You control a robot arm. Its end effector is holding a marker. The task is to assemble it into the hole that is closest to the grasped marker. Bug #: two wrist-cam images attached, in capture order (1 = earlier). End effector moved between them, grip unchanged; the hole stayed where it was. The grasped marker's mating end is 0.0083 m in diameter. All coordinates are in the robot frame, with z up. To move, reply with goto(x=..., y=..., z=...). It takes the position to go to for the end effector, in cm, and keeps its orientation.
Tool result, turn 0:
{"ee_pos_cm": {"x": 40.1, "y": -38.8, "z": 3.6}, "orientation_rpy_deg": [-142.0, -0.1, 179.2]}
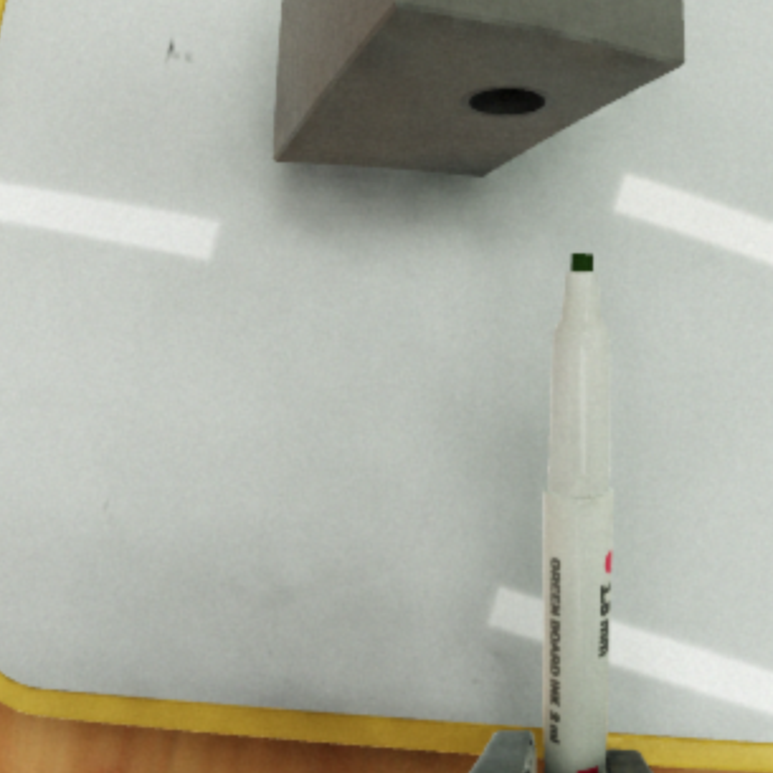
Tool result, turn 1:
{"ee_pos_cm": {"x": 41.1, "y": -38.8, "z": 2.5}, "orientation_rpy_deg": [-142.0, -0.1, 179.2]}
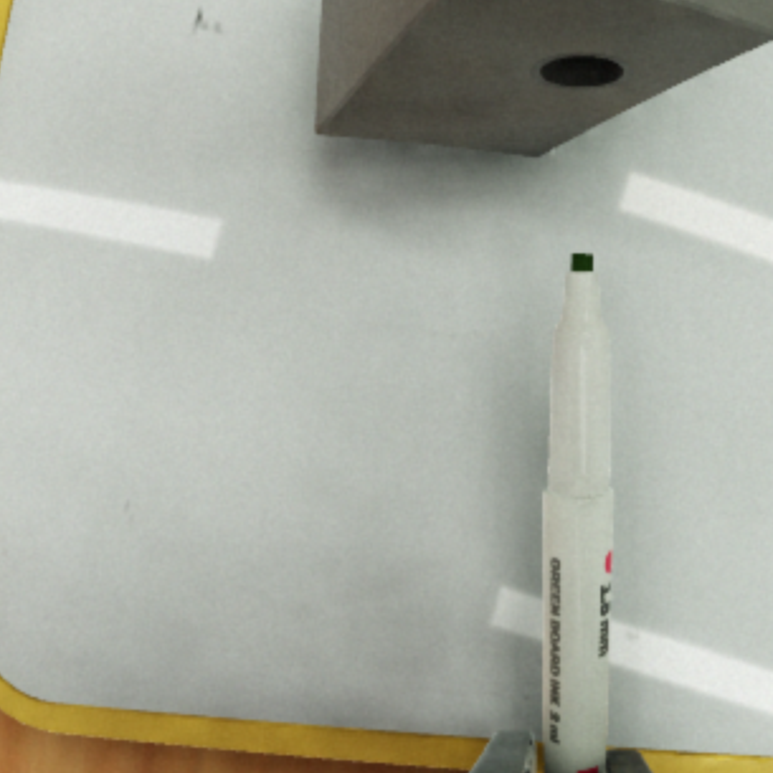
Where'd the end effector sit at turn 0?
{"x": 40.1, "y": -38.8, "z": 3.6}
